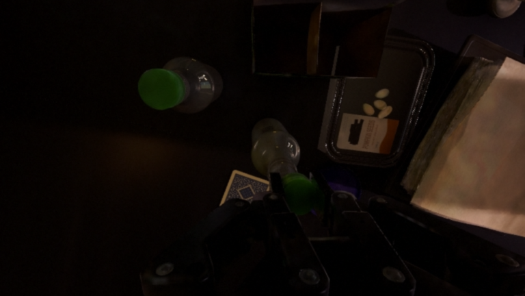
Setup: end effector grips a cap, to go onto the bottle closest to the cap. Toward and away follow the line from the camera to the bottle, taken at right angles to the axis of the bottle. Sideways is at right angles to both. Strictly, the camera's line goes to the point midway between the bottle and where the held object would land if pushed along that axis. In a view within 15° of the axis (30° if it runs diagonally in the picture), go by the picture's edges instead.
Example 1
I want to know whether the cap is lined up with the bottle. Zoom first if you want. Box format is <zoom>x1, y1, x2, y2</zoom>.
<zoom>250, 140, 350, 240</zoom>
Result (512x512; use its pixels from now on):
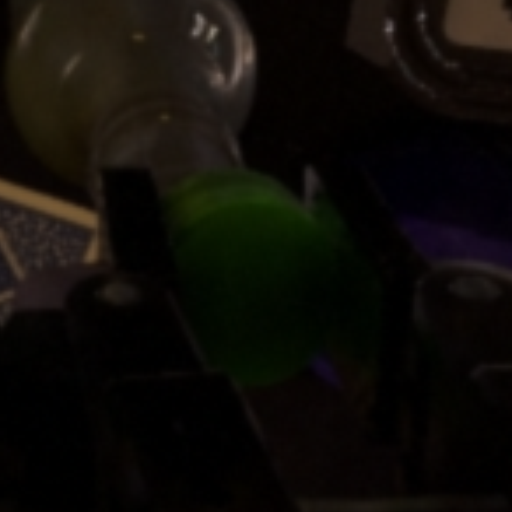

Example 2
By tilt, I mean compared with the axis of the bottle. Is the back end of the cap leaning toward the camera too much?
Yes

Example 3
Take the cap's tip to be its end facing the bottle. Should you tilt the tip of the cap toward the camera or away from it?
toward

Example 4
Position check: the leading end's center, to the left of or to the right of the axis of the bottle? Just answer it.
Right

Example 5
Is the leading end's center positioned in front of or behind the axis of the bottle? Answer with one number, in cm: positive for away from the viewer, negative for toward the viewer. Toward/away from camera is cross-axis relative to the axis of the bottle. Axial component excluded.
0.4

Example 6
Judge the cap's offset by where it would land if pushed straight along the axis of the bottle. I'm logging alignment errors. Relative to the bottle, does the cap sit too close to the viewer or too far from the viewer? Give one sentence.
It sits too far from the viewer.

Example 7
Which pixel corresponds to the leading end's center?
(226, 252)

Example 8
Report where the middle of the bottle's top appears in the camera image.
(183, 224)

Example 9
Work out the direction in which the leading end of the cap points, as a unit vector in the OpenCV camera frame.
[-0.03, -0.15, 0.99]

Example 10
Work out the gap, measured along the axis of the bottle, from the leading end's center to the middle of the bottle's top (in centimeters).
0.5 cm

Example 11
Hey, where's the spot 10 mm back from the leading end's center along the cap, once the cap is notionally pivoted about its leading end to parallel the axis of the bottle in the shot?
(240, 286)

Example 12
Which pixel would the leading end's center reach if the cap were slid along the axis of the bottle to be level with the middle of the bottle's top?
(220, 237)
